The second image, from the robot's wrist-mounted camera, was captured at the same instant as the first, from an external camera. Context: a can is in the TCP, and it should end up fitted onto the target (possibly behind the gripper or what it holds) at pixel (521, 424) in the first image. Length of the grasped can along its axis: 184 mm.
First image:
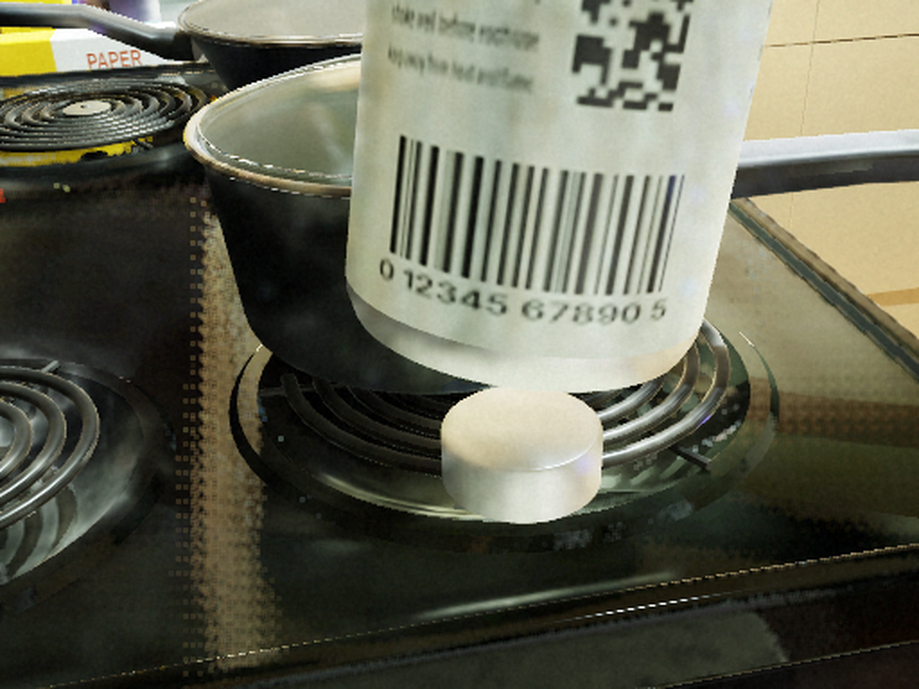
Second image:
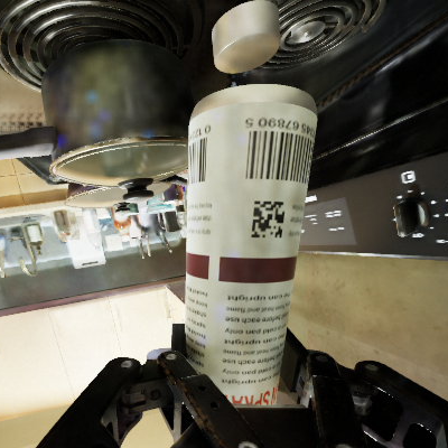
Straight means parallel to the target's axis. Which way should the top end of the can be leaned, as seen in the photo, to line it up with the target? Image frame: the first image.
Left
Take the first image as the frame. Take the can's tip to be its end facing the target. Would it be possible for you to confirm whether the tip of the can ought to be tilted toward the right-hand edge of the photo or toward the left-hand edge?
It ought to be tilted toward the right-hand edge.
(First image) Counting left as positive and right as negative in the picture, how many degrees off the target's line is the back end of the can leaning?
-8°
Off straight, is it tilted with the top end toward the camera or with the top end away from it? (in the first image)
Top away
